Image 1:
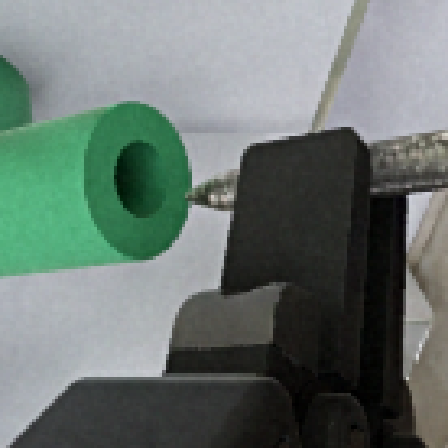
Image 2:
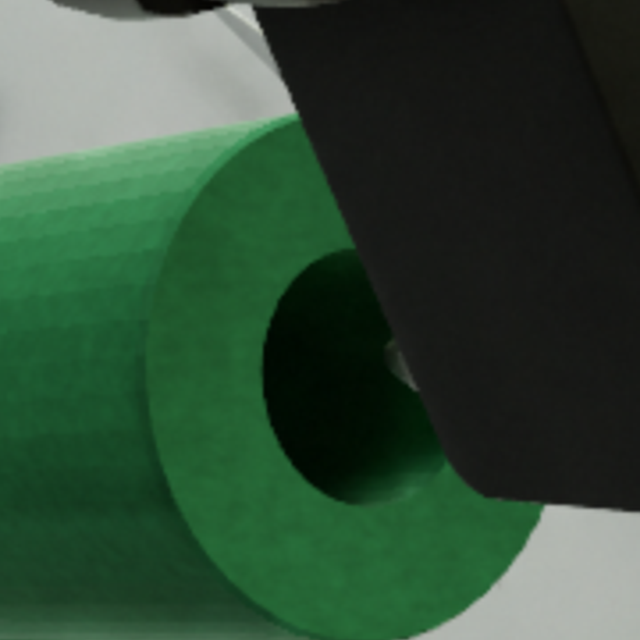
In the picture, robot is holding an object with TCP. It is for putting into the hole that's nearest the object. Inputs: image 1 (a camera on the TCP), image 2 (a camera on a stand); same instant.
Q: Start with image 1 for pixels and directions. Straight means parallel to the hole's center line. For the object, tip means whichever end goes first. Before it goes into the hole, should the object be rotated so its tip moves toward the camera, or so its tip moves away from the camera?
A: It should be rotated so its tip moves away from the camera.
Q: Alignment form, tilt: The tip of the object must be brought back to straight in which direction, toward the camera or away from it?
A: The tip must be brought back 5° away from the camera.
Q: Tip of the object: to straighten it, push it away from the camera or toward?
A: Away
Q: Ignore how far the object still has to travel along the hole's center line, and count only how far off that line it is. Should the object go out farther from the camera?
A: No
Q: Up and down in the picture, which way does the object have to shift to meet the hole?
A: Up
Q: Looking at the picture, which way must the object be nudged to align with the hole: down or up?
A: Up
